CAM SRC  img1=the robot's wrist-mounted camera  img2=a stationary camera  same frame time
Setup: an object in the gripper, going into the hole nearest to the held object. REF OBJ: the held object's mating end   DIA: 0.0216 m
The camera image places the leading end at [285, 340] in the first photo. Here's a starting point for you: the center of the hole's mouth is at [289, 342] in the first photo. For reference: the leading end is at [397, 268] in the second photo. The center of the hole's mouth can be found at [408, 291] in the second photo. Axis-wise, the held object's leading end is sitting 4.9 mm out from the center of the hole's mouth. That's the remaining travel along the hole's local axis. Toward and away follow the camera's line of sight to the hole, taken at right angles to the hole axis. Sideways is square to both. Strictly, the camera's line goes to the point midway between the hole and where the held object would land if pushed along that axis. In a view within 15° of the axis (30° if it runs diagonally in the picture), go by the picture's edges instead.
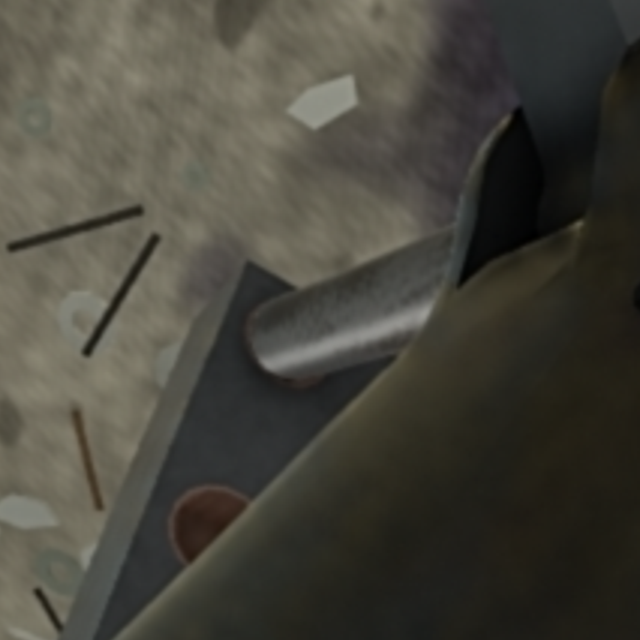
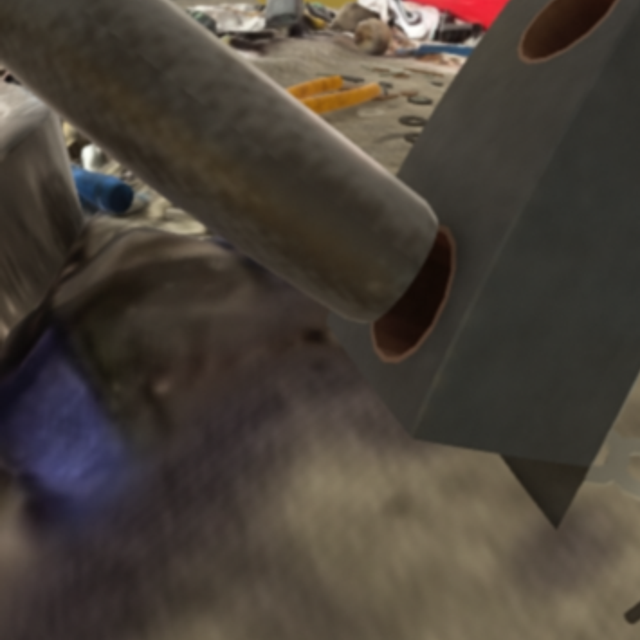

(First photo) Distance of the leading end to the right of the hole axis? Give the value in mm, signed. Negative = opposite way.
-1.2
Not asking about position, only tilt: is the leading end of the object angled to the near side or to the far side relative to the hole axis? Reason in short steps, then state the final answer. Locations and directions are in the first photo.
Leading end at [285, 340]
50 mm back along its center line: [392, 303]
If it were straight, that would be at [373, 258]
The difference has a component of 15.1 px to the near side
At about 3.41 px/mm, that's 15.1 / 3.41 = 4.4 mm
Its back end leans asin(4.4 / 50) = 5° that way, so its leading end points to the far side
Answer: far side
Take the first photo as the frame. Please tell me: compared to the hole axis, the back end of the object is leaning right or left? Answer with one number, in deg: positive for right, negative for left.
11
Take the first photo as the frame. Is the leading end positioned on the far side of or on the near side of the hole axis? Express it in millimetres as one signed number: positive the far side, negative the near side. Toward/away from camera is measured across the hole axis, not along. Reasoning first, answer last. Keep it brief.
The first photo: leading end at [285, 340], hole at [289, 342]
The second photo: leading end at [397, 268], hole at [408, 291]
Let g be the gap along the axis, d the offset away from the first photo's camera, and s the offset to the right in the first photo
s ≈ -1.2 mm
In the first photo it looks -0.3 mm out along the axis: 0.55 g + 0.84 d = -0.3
In the second photo it looks 3.1 mm out along the axis: 0.89 g + 0.21 d + 0.41 s = 3.1
Solving: g = 4.9 mm, d = -3.5 mm
Answer: -3.5
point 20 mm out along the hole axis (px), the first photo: [321, 313]
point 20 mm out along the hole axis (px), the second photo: [303, 244]
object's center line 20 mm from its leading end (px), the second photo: [294, 195]
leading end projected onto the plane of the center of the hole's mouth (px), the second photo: [422, 279]
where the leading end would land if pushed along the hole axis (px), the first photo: [278, 347]
